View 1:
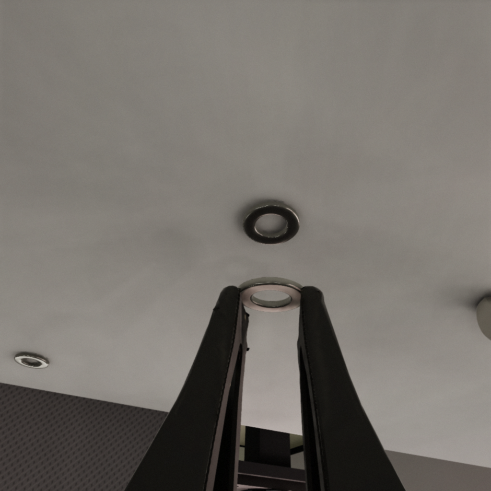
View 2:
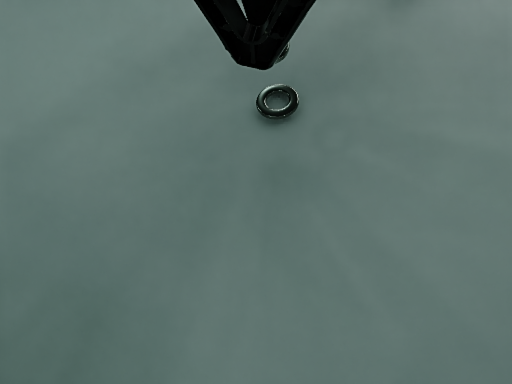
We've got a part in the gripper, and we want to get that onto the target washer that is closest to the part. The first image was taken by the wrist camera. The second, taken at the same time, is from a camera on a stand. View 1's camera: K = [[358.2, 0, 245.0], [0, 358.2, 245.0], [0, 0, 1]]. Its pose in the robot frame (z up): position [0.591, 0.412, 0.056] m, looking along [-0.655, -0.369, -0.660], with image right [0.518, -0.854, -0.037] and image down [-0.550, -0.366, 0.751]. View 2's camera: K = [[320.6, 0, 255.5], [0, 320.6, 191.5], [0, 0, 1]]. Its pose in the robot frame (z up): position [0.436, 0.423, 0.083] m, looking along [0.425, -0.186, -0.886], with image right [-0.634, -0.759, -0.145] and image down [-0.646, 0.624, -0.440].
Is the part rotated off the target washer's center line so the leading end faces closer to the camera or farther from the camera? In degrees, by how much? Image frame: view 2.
farther, 4°
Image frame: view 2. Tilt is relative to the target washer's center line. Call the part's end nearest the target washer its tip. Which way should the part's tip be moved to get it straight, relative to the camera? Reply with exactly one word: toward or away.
toward
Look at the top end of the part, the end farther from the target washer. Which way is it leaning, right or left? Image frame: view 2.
Right
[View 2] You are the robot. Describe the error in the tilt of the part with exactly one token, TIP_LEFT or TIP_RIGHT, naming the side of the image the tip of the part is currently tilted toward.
TIP_LEFT
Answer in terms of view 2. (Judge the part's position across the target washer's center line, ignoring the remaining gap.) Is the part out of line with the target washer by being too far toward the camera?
No
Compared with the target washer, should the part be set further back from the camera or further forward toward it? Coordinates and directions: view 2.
Further forward
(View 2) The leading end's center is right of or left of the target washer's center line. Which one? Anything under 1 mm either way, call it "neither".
left
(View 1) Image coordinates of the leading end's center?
(271, 292)
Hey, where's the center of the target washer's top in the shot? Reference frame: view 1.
(271, 226)
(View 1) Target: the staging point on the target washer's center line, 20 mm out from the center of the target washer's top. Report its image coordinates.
(271, 273)
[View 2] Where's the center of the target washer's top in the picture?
(277, 99)
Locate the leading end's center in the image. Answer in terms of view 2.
(263, 46)
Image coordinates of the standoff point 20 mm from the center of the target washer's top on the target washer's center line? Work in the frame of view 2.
(272, 64)
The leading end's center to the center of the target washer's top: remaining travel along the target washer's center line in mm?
28.8 mm
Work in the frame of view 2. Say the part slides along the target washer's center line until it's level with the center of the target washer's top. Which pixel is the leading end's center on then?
(271, 99)
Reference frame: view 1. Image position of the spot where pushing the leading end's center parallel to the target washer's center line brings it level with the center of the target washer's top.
(270, 221)
